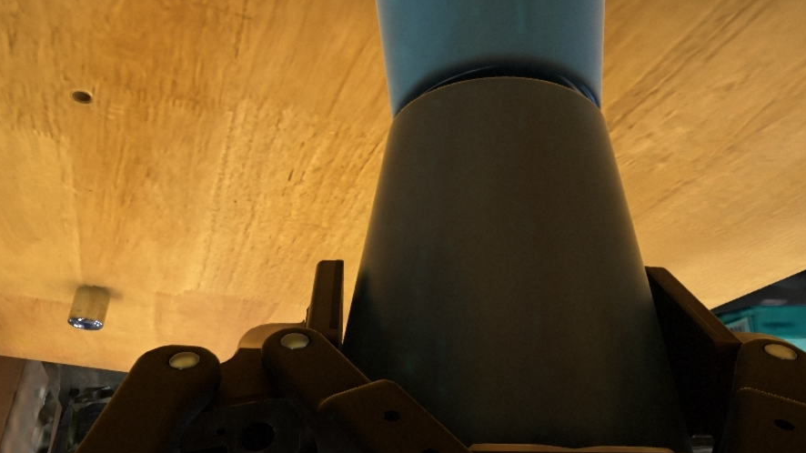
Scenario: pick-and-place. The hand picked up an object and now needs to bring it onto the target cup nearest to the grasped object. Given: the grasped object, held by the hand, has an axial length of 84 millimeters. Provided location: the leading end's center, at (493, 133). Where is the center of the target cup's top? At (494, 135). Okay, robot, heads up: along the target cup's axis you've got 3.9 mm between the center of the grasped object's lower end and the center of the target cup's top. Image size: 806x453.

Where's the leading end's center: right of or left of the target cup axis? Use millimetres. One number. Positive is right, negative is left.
-0.2

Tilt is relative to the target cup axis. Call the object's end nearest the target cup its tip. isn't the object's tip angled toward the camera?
yes

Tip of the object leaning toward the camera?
Yes

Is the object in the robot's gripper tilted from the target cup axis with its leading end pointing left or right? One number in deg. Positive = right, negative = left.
2

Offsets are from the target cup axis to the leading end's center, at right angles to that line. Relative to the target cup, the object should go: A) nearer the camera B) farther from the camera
B

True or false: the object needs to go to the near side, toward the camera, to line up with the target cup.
False

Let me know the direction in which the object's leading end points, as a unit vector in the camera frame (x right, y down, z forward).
[0.06, -0.93, 0.37]

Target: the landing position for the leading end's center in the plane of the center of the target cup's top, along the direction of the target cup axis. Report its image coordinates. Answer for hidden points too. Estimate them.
(493, 122)

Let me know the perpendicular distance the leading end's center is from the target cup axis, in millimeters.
6.1 mm
